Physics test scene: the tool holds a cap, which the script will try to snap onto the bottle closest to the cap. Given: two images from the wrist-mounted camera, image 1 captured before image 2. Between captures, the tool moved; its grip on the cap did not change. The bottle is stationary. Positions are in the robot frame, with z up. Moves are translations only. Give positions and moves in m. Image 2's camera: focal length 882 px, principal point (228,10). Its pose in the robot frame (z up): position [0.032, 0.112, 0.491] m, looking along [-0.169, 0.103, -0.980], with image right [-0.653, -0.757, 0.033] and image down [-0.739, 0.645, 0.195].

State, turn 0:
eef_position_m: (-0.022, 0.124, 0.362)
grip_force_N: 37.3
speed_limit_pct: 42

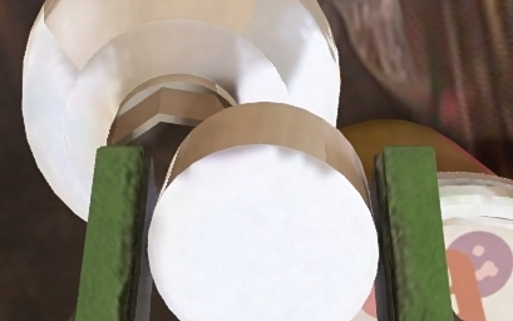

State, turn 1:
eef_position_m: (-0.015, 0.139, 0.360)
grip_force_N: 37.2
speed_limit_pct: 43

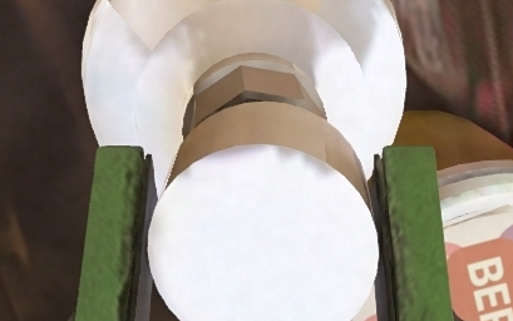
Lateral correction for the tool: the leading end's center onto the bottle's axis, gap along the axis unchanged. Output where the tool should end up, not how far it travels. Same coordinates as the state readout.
(-0.015, 0.138, 0.360)
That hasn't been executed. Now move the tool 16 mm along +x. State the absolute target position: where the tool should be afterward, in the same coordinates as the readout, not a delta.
(0.001, 0.139, 0.360)
